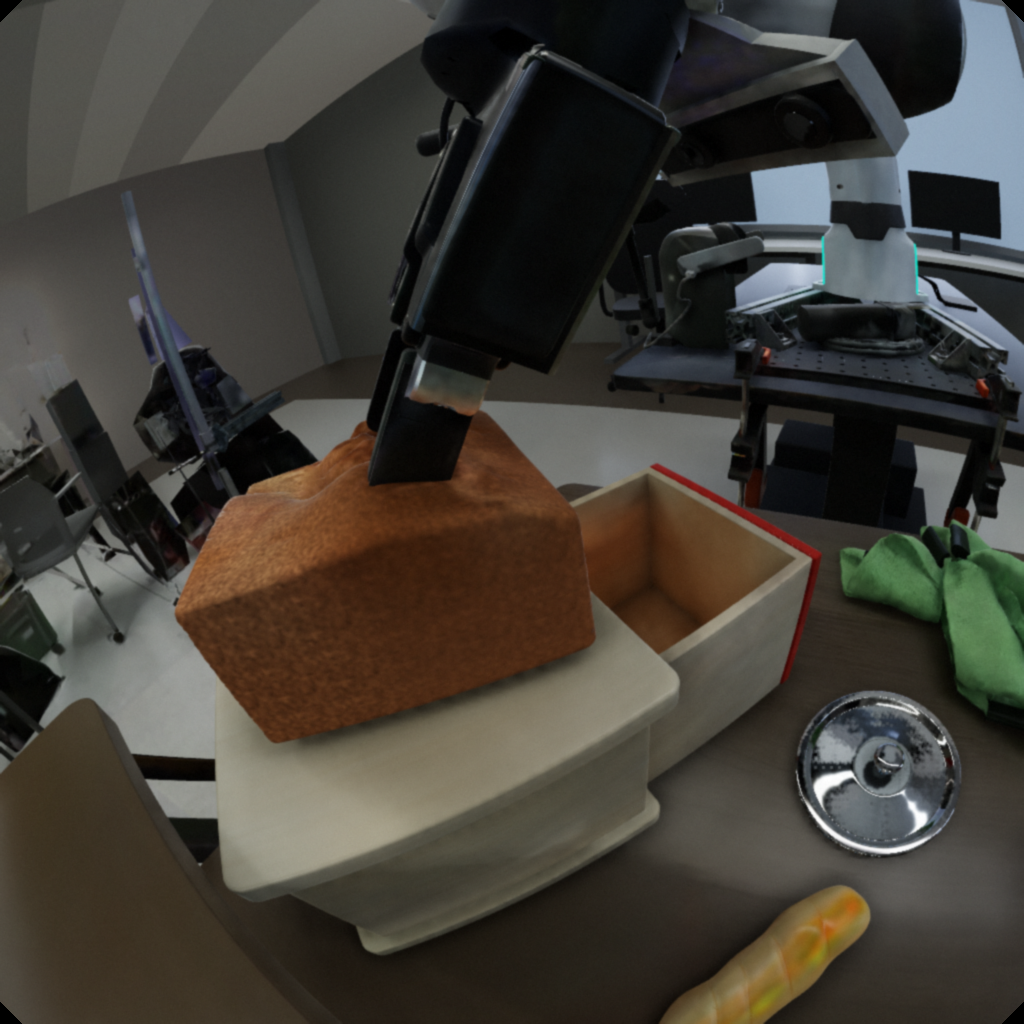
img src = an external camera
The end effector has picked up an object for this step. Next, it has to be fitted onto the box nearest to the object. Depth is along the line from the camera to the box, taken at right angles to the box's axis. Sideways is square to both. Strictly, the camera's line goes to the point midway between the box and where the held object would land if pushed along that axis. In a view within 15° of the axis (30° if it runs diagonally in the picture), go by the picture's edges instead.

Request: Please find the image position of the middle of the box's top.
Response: (386, 646)
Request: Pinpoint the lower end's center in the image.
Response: (411, 607)
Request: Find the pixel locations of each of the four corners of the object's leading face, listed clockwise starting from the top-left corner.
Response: (295, 576), (508, 508), (596, 647), (275, 747)
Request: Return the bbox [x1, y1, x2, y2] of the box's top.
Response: [219, 493, 690, 897]
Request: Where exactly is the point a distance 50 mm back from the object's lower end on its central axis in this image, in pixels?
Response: (366, 494)
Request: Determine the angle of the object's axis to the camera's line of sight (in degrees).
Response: 53°
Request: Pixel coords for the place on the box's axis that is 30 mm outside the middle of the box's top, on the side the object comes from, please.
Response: (355, 585)
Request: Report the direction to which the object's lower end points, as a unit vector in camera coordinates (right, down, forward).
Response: [0.19, 0.84, 0.50]
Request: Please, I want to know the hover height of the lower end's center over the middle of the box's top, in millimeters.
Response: 4 mm
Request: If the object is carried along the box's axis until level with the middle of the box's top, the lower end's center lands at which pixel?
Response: (414, 615)
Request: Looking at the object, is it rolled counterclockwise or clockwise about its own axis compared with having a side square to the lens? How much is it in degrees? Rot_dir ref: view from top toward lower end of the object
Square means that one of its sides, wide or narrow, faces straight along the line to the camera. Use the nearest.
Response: clockwise, 8°
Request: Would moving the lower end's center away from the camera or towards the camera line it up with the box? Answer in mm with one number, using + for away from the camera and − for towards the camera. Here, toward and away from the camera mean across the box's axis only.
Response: -10
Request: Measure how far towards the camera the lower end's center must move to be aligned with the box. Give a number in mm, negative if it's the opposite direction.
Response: 10
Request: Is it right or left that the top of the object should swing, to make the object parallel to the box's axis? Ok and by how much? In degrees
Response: left, 1°
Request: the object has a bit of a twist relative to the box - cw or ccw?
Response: cw
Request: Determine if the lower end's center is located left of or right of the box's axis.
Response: right
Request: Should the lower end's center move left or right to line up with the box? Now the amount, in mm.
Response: left, 15 mm
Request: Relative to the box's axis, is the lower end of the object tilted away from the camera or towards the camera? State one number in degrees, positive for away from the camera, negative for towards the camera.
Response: -1
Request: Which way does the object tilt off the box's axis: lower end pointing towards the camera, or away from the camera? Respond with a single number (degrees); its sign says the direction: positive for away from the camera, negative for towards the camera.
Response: -1
